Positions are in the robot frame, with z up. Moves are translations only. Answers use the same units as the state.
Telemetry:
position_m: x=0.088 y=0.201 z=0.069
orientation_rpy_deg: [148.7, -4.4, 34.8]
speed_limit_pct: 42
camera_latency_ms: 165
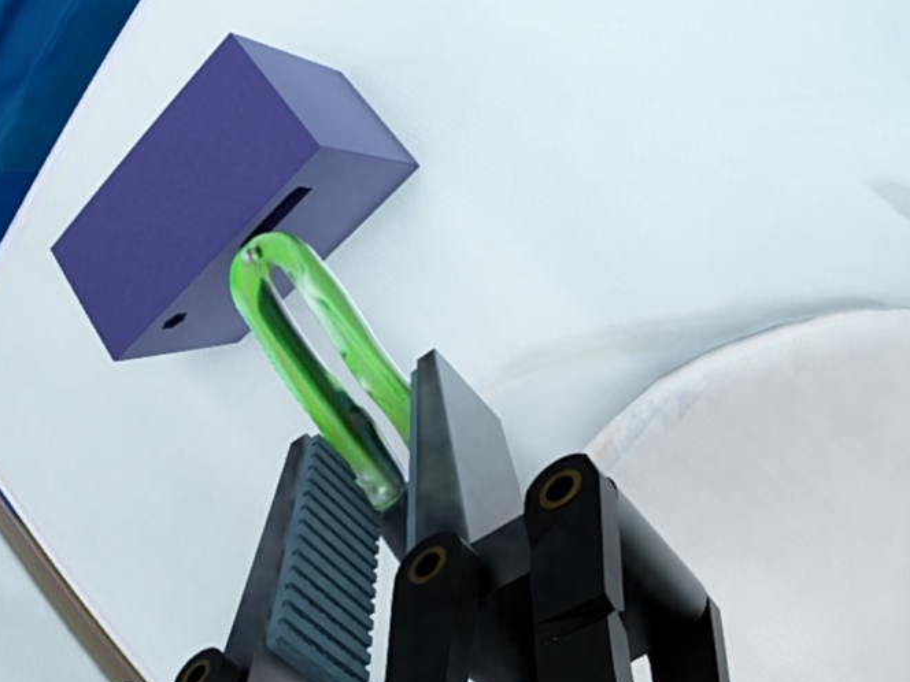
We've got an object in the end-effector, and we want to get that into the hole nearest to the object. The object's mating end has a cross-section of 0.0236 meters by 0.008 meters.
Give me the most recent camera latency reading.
165 ms
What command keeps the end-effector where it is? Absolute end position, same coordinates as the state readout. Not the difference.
x=0.088 y=0.201 z=0.069
